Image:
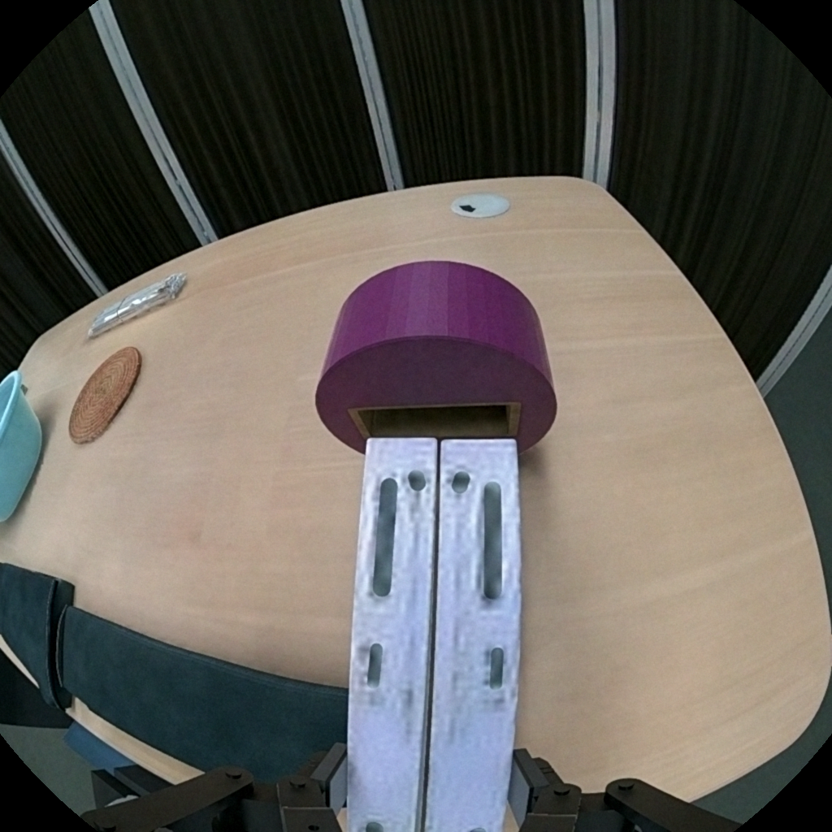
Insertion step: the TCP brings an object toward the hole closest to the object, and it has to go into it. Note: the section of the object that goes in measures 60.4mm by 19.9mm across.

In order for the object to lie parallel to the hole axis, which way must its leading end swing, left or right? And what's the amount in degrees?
right, 1.1°
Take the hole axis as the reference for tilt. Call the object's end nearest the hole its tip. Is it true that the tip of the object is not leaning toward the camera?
No
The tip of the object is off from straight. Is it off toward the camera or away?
toward
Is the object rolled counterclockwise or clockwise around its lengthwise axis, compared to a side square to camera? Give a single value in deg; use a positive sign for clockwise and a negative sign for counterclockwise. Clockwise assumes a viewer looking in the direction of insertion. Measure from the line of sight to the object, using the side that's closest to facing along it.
0.7
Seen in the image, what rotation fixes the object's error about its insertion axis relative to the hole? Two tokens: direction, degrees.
anticlockwise 7.0
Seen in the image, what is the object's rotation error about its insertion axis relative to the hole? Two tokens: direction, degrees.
clockwise 7.0
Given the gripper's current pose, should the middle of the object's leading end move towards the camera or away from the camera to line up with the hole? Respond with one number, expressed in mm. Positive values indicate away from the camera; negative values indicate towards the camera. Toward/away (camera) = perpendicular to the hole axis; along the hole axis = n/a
0.4
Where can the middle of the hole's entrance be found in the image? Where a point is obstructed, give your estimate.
(435, 422)
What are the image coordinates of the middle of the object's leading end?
(441, 446)
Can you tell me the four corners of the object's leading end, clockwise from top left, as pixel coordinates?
(367, 435), (516, 438), (507, 455), (375, 452)
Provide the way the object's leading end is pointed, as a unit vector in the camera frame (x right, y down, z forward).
[0.04, -0.89, 0.45]
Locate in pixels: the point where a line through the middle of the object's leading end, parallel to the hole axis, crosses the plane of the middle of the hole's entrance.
(442, 422)
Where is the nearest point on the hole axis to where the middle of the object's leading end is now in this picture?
(434, 446)
